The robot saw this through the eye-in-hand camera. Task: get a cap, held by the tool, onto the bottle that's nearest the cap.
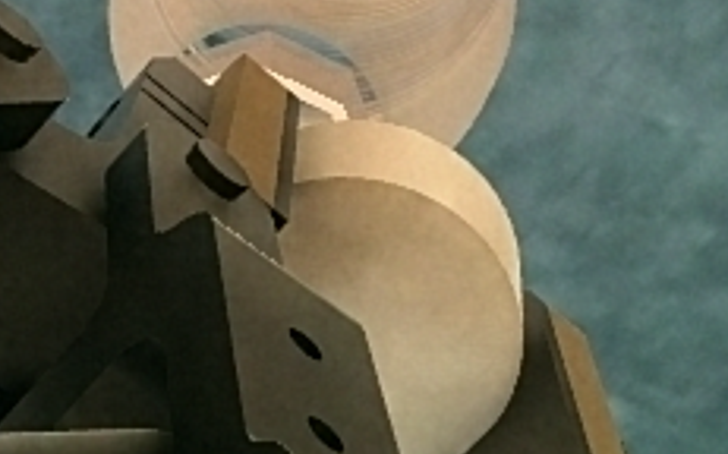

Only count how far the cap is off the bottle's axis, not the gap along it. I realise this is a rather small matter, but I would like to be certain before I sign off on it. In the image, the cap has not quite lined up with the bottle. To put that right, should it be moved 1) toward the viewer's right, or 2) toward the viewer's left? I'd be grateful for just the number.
2
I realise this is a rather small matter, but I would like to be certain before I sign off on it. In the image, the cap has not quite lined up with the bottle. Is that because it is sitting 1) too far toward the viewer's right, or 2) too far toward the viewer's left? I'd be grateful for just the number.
1
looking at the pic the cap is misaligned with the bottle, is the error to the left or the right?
to the right
